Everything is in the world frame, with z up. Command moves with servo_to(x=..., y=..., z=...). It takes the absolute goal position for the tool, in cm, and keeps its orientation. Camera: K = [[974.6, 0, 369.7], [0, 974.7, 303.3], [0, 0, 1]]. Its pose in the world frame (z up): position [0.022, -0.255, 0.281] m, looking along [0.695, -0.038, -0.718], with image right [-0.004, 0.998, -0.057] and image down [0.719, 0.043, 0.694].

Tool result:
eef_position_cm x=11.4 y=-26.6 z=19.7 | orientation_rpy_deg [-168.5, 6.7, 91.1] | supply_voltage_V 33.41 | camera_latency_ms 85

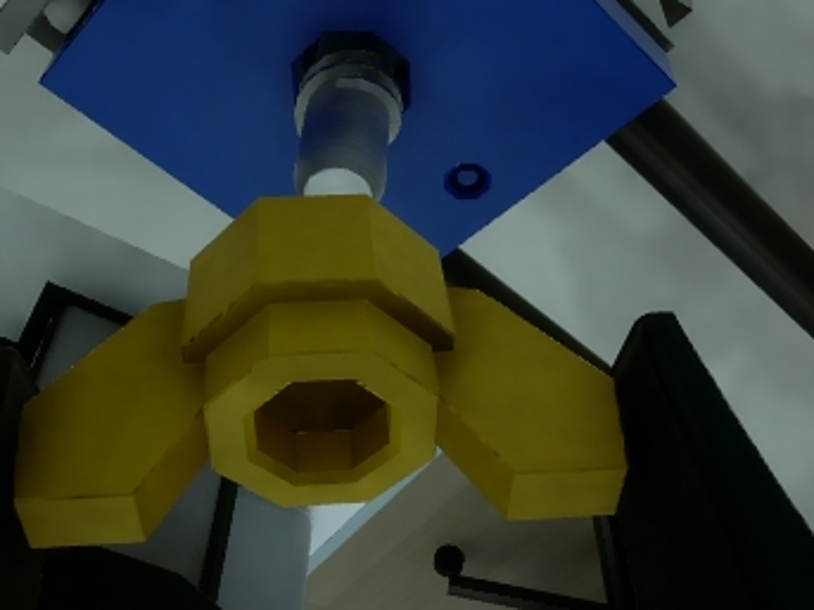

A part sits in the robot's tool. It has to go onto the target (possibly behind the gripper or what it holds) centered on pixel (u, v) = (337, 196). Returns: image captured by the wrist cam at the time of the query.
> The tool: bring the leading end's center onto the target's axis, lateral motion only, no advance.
servo_to(x=12.1, y=-26.6, z=19.7)
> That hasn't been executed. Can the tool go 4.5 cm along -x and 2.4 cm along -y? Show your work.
Now at x=11.4 y=-26.6 z=19.7
Move by x=-4.5 y=-2.4 z=0.0
x: 11.4 - 4.5 = 6.9
y: -26.6 - 2.4 = -29.0
z: 19.7 + 0.0 = 19.7
So: servo_to(x=6.9, y=-29.0, z=19.7)
